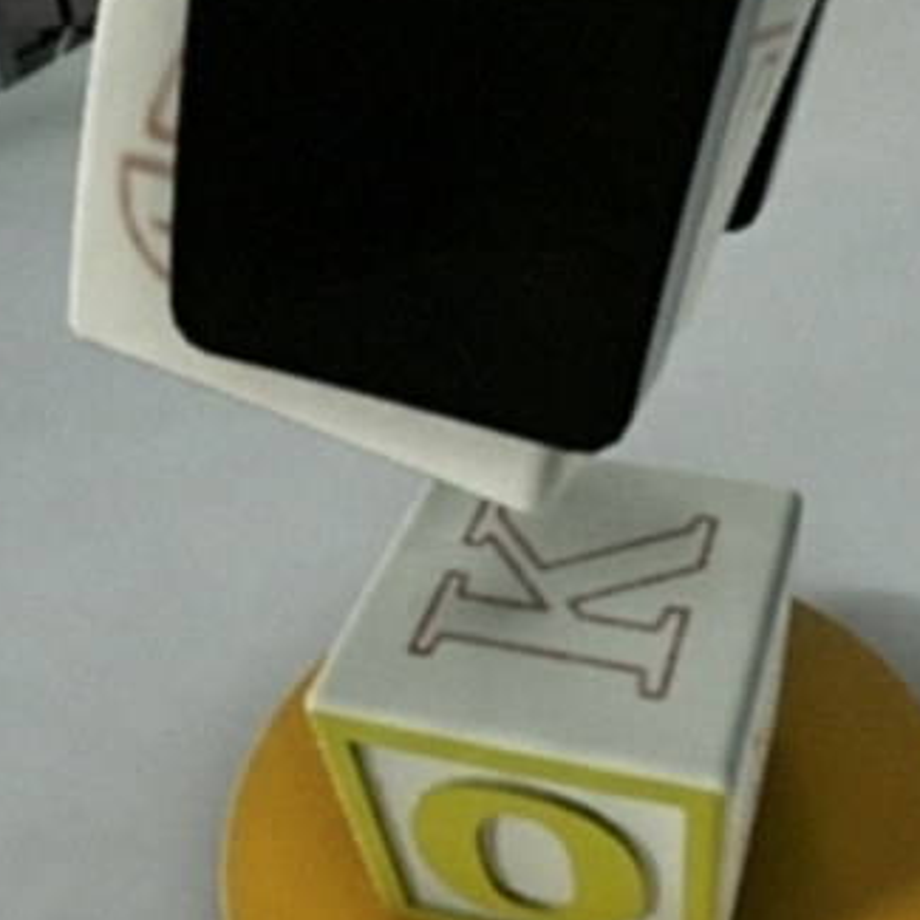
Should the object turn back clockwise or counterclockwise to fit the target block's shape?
counterclockwise

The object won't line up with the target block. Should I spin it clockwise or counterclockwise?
Spin it 3° counterclockwise.

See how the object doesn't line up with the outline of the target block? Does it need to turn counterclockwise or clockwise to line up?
counterclockwise

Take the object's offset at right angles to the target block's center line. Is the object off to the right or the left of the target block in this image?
The left

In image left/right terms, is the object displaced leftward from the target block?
Yes

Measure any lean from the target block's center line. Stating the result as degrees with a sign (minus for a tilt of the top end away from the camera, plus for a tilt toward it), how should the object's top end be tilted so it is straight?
+5°

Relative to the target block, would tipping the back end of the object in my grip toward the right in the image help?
No

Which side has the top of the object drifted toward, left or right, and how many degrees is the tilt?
Right, 18°

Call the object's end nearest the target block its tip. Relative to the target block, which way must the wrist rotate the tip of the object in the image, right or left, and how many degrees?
Right, 18 degrees

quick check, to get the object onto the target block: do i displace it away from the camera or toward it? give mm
toward the camera, 3.8 mm

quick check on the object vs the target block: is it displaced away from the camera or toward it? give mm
away from the camera, 3.8 mm

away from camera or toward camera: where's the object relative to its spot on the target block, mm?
away from camera, 3.8 mm
